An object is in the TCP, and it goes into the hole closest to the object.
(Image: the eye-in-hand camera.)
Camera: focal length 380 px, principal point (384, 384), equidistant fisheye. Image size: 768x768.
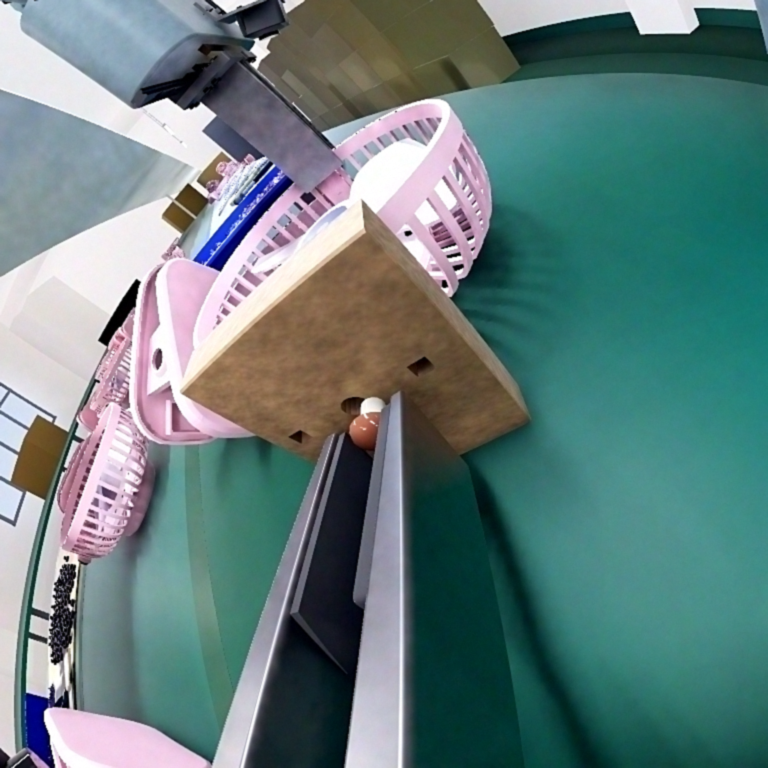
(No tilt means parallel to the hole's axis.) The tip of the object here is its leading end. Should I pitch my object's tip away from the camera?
No.
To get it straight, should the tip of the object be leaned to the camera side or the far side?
Lean it 12° to the camera side.
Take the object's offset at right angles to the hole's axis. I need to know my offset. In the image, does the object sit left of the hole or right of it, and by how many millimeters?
Right of it, 4.9 mm
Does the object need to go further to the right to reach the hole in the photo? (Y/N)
N
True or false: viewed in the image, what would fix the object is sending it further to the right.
False
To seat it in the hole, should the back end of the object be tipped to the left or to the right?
right
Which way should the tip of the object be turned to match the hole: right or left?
Left
